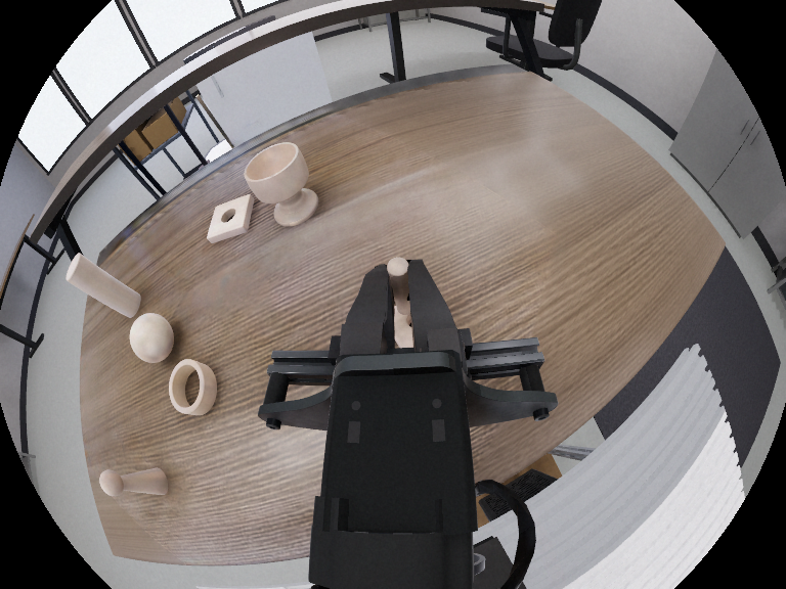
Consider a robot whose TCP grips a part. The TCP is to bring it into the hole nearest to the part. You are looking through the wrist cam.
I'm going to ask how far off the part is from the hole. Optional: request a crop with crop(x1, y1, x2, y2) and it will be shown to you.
crop(350, 240, 460, 350)
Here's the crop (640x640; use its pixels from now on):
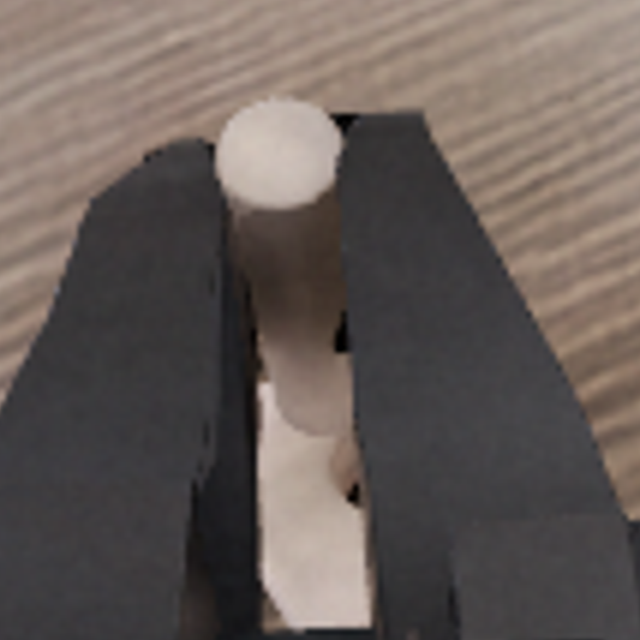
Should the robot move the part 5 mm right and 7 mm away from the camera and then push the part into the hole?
Not yet. That move goes the wrong way. Tilt the part's top 2° away from the camera, pivoting on its lower end. Shift the part 5 mm right and 7 mm toward the camera. Then guide it straight in.
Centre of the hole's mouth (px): [382, 464]
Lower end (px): [320, 393]
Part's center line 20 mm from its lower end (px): [305, 312]
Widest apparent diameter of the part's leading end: 93 px
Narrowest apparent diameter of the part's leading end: 86 px
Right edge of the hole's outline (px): [433, 455]
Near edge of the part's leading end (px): [327, 437]
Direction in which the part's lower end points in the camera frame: [0.10, 0.39, 0.92]
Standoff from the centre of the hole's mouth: 4 mm
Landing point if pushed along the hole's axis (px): [323, 408]
